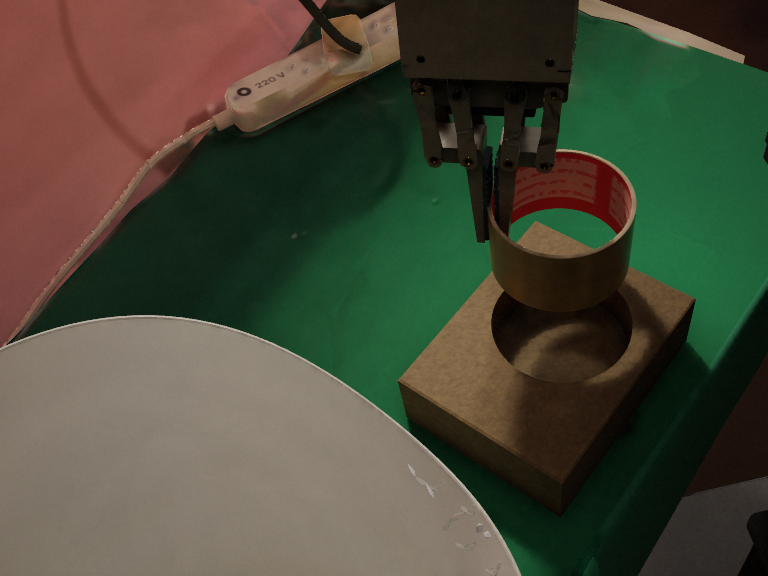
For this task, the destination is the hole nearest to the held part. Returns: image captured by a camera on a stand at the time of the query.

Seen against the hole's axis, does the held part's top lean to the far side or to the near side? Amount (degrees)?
1° to the far side
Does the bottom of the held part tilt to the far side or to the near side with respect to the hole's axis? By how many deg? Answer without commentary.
1° to the near side
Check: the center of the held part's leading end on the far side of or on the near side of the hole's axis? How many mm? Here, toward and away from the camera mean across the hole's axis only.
25.6 mm to the far side
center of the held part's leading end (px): (559, 256)
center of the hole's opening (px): (560, 322)
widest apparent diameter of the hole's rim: 141 px
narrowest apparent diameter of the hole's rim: 115 px
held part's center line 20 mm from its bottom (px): (559, 235)
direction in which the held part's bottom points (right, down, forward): [0.13, 0.60, 0.79]
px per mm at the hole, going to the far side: 1.4
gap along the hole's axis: 31.5 mm
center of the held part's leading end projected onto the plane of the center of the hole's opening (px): (558, 288)
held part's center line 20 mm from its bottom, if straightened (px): (559, 235)
